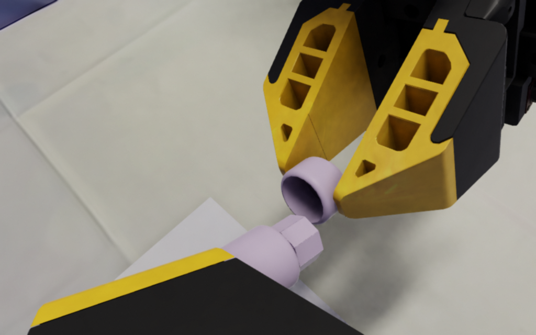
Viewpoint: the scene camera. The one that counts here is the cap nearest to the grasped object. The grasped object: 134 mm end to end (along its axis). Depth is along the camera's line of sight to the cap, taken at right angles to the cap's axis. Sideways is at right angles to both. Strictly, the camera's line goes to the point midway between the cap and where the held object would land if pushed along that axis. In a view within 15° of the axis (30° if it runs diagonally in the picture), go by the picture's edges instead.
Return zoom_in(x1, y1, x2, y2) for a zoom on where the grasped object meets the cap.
zoom_in(230, 160, 370, 300)
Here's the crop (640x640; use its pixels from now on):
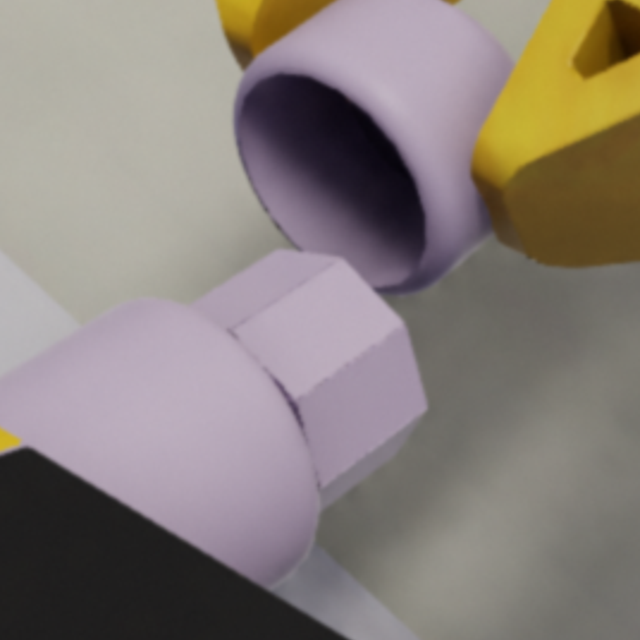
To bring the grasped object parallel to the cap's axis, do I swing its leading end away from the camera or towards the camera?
Towards
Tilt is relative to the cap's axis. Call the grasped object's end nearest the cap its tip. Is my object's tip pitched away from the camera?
Yes.
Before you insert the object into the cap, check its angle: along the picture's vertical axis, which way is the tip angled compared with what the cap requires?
Down
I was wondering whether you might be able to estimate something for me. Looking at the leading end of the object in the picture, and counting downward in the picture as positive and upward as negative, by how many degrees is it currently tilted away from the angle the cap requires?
+5°
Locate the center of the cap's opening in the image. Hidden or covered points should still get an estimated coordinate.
(330, 181)
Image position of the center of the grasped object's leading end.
(336, 351)
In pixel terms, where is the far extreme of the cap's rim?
(279, 226)
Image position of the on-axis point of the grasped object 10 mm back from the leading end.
(241, 417)
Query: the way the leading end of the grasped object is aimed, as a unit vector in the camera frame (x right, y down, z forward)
[0.71, -0.36, 0.60]
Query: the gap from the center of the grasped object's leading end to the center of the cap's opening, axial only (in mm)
8
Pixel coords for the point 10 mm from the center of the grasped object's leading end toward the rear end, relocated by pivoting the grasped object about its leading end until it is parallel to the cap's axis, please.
(243, 429)
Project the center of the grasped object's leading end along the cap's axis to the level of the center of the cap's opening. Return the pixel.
(406, 292)
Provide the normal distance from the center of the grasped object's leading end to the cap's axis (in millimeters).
10
